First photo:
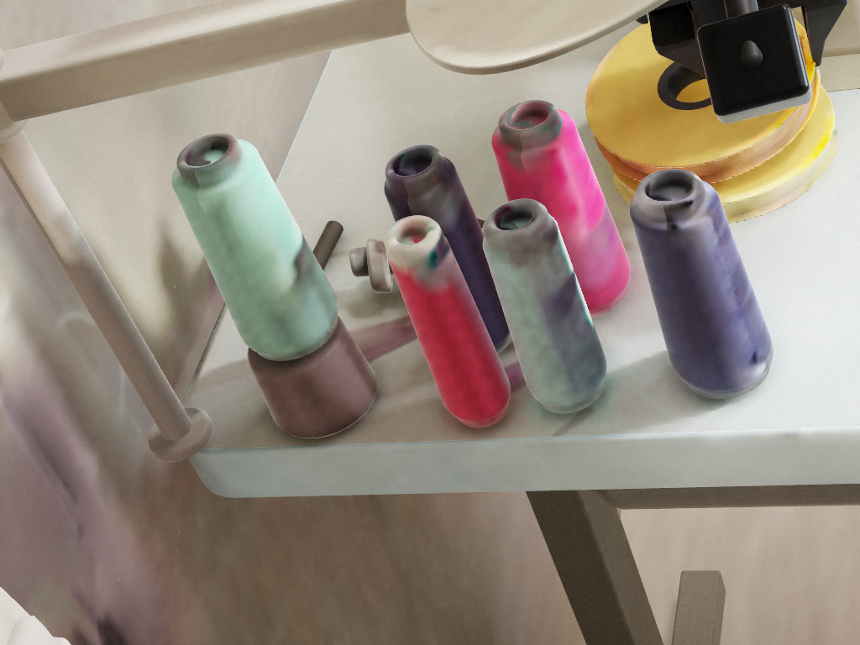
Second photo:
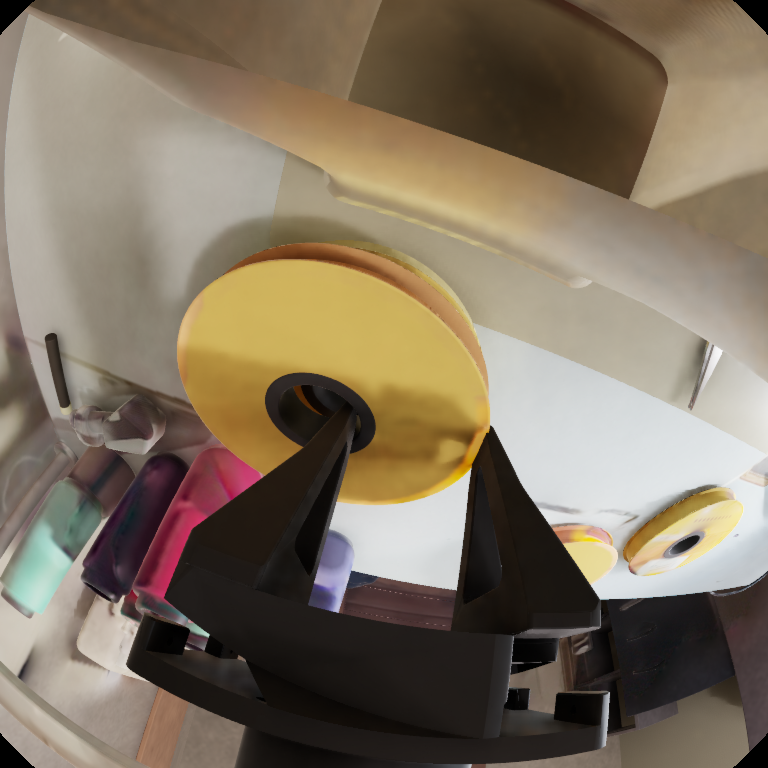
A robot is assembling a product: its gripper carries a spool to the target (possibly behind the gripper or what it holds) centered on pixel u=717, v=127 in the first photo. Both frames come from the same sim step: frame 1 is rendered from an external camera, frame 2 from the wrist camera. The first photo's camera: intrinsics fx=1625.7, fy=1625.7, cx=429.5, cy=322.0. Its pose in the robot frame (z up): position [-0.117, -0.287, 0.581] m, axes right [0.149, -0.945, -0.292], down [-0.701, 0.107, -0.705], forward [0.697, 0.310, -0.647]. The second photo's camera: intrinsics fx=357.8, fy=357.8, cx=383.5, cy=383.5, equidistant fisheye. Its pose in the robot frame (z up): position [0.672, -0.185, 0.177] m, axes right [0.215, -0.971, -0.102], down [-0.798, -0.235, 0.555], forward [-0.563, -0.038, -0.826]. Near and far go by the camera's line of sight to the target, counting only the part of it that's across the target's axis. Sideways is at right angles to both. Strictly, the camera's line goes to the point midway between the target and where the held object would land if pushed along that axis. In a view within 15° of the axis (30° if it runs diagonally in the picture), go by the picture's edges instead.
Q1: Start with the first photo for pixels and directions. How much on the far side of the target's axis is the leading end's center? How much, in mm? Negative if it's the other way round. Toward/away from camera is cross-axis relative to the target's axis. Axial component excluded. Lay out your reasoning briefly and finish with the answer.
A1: The first photo: leading end at (704, 100), target at (717, 127)
The second photo: leading end at (330, 390), target at (345, 386)
Let g be the gap along the axis, d the offset away from the first photo's camera, and s the offset to the right in the first photo
s ≈ -3.3 mm
In the first photo it looks 15.4 mm out along the axis: 0.8 g + 0.6 d = 15.4
In the second photo it looks 3.5 mm out along the axis: 0.59 g - 0.78 d - 0.22 s = 3.5
Solving: g = 14.0 mm, d = 7.0 mm
Answer: 7.0

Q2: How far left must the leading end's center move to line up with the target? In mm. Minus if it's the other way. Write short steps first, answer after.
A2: Leading end at (704, 100), target at (717, 127)
Gap along the axis ≈ 14.0 mm
Pushed straight on, it lands at (709, 121)
Its miss has a component of 6.3 px left
Scale that way ≈ 1.91 px/mm
Offset = 6.3 / 1.91 = 3.3 mm
Answer: -3.3

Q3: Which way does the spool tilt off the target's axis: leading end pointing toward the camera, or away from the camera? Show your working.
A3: If it were straight, the spool would be seen about 54° from end-on
It's seen about 47° from end-on
Its rear end leans 54 - 47 = 7° toward the camera, so its leading end points away from the camera
Answer: away

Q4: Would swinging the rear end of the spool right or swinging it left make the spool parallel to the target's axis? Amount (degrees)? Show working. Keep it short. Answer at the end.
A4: Leading end at (704, 100)
10 mm back along its center line: (699, 87)
If it were straight, that would be at (700, 85)
The difference has a component of 1.4 px left
At about 1.94 px/mm, that's 1.4 / 1.94 = 0.7 mm
Its rear end leans asin(0.7 / 10) = 4° that way, so its leading end points right
Answer: right, 4 degrees
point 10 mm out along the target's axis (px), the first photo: (713, 113)
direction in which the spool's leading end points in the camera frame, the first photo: [0.36, 0.59, 0.72]
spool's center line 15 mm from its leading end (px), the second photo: (319, 418)
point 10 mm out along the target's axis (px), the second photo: (340, 400)
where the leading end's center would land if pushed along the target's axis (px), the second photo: (337, 372)

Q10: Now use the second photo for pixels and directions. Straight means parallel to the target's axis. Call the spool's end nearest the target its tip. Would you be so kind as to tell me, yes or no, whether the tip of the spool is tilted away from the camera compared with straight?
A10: No
